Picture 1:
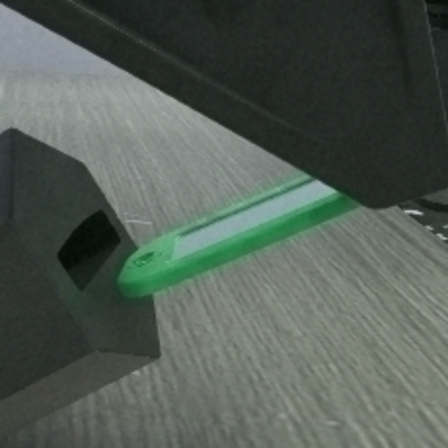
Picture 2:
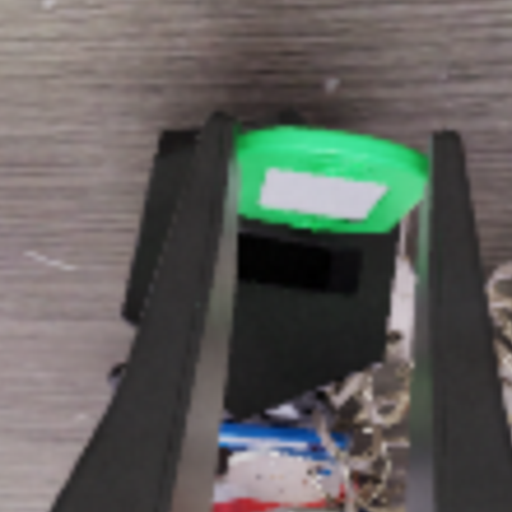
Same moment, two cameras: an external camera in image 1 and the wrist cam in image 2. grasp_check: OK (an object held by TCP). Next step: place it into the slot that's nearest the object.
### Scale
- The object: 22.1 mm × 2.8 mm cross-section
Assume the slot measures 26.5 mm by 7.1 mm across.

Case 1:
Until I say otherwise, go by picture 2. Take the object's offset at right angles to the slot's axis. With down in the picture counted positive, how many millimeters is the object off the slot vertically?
-5.2 mm
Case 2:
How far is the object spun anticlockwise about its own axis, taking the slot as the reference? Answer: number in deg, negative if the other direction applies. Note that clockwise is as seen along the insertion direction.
2
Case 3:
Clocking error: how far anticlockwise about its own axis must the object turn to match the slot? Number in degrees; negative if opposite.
-2
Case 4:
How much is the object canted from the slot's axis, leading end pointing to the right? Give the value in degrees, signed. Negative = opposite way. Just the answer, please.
3
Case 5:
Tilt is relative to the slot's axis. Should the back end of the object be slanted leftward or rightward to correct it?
It should be slanted rightward.
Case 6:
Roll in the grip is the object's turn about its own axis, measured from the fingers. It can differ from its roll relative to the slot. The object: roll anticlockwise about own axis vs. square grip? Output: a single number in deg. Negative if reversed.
-2
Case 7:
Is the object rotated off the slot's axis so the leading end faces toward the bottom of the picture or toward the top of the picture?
down
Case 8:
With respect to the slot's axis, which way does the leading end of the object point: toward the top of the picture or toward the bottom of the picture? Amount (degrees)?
down, 7°
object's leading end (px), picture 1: [123, 276]
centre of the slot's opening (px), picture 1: [90, 245]
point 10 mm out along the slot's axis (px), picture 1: [145, 215]
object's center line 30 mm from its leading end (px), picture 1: [307, 199]
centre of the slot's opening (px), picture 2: [267, 258]
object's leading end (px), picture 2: [305, 218]
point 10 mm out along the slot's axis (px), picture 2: [274, 258]
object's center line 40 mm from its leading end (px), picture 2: [334, 162]
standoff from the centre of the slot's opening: 3.3 mm
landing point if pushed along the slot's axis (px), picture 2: [302, 219]
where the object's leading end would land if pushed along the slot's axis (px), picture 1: [105, 286]
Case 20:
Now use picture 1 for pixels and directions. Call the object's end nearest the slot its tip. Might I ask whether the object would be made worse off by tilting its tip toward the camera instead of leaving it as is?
Yes
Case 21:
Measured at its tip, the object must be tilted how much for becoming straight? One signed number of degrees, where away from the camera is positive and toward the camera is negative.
+5°
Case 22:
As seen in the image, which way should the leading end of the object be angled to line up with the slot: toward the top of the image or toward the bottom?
bottom
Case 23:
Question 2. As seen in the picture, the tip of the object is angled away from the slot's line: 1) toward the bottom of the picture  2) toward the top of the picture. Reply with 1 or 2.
2
